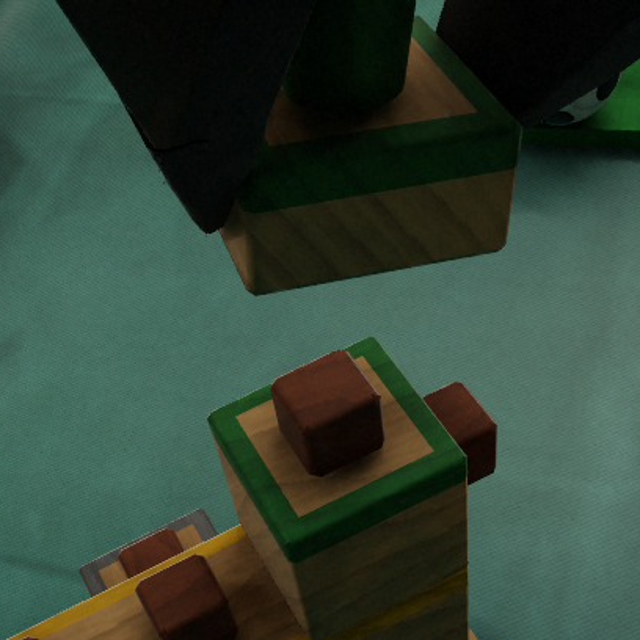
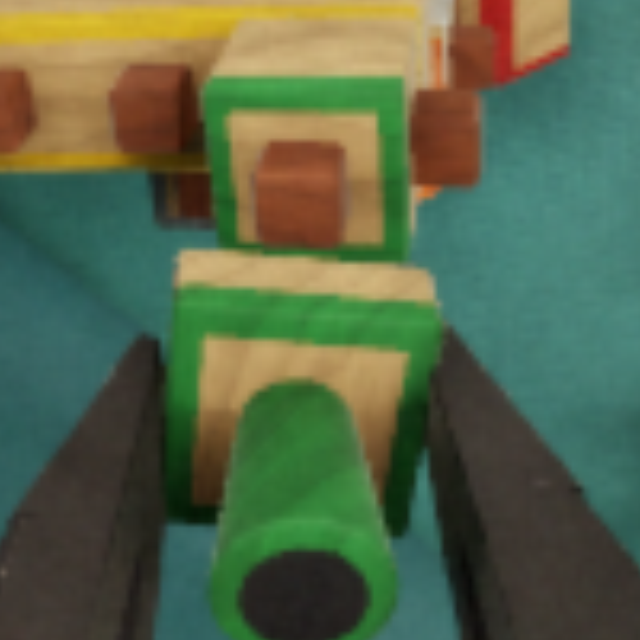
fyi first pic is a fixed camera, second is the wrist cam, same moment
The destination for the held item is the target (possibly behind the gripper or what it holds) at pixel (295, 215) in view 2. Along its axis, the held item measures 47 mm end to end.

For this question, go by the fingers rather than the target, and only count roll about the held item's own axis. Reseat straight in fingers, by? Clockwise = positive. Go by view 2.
-9°
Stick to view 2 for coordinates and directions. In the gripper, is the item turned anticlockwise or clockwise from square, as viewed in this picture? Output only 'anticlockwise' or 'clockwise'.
clockwise
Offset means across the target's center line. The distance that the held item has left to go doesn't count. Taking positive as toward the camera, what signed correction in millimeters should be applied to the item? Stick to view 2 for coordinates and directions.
+1.9 mm
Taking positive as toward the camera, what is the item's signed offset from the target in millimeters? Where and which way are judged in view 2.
-1.9 mm
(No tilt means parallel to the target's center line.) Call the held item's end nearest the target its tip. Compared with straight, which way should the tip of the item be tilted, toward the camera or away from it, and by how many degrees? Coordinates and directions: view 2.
Toward the camera, 10°
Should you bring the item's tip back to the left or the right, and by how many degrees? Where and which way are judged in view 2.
The right, 8°
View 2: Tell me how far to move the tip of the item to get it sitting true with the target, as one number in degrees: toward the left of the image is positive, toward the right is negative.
-8°
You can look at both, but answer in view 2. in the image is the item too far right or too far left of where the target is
too far right
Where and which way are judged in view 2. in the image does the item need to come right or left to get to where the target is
left
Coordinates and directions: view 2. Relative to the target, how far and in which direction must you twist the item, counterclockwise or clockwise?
Twist it 10° counterclockwise.
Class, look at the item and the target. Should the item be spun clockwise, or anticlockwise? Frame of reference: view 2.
anticlockwise
